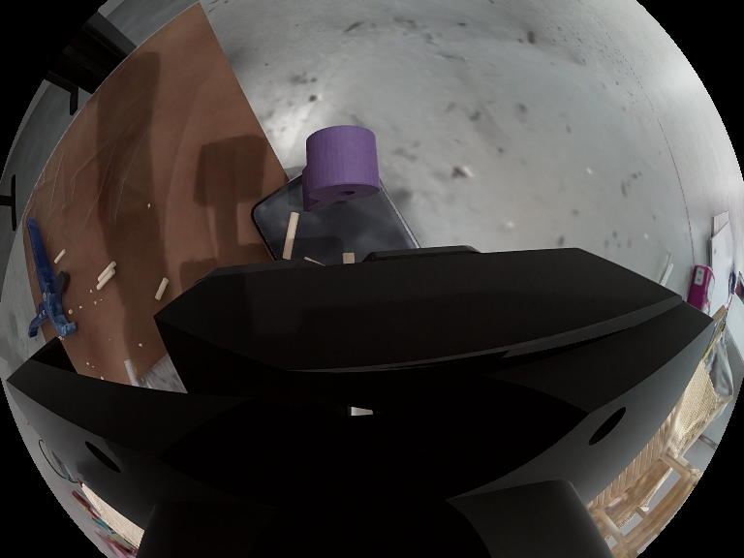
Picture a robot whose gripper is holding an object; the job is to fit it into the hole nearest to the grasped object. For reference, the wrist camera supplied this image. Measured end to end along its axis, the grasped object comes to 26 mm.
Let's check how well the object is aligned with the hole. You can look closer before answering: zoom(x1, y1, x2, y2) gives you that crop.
zoom(270, 160, 390, 280)
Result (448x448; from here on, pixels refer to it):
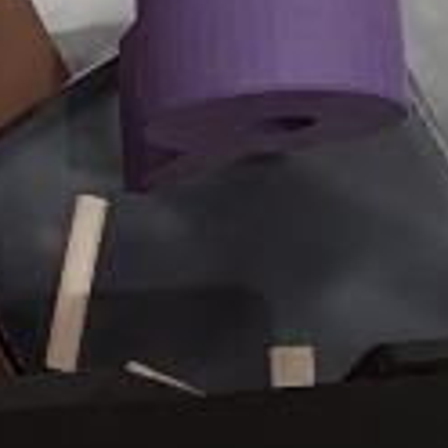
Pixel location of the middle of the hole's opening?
[275, 125]
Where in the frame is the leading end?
[290, 347]
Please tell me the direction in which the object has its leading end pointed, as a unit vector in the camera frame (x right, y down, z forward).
[-0.08, -0.99, -0.10]
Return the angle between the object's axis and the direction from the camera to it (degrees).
90°
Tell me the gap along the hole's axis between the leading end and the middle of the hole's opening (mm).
26 mm
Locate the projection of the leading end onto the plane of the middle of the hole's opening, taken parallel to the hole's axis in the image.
[273, 122]
